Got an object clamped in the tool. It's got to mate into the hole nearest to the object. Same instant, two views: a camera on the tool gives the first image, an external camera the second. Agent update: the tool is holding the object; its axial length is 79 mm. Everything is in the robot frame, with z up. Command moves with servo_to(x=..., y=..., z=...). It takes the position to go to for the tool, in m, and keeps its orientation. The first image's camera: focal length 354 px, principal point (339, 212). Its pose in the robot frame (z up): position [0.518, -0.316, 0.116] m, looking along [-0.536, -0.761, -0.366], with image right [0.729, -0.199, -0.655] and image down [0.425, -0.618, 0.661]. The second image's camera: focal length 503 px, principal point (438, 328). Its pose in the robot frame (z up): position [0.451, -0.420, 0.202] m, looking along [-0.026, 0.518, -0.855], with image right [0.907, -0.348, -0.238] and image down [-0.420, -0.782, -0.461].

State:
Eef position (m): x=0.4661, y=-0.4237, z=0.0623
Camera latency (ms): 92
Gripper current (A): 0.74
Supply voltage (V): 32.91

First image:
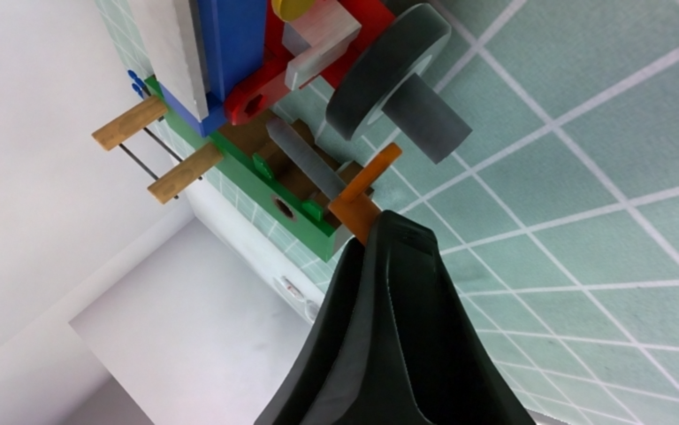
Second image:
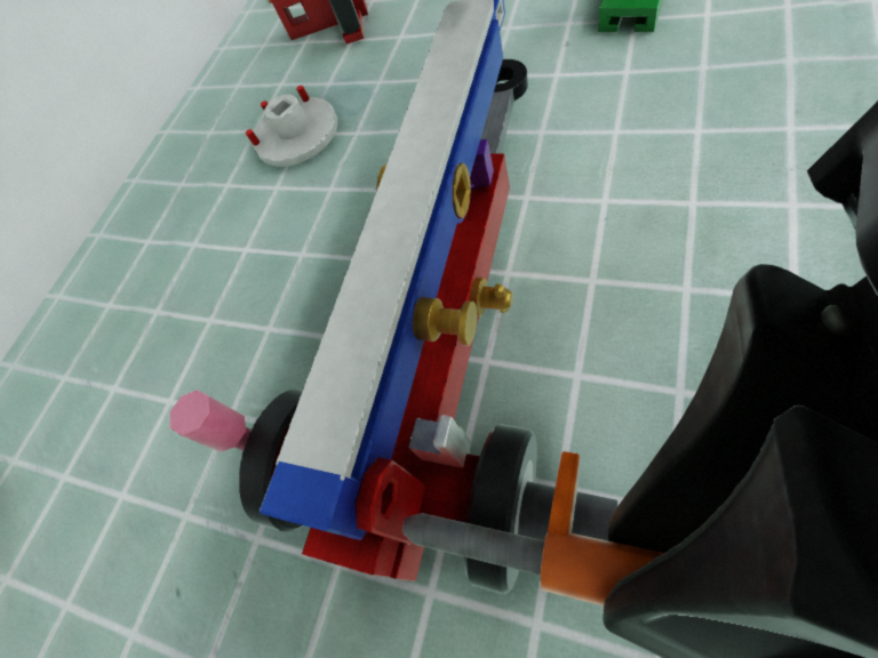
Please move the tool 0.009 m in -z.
servo_to(x=0.4661, y=-0.4237, z=0.0533)

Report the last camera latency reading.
92 ms

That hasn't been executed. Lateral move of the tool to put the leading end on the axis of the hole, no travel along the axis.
servo_to(x=0.4693, y=-0.4191, z=0.0648)
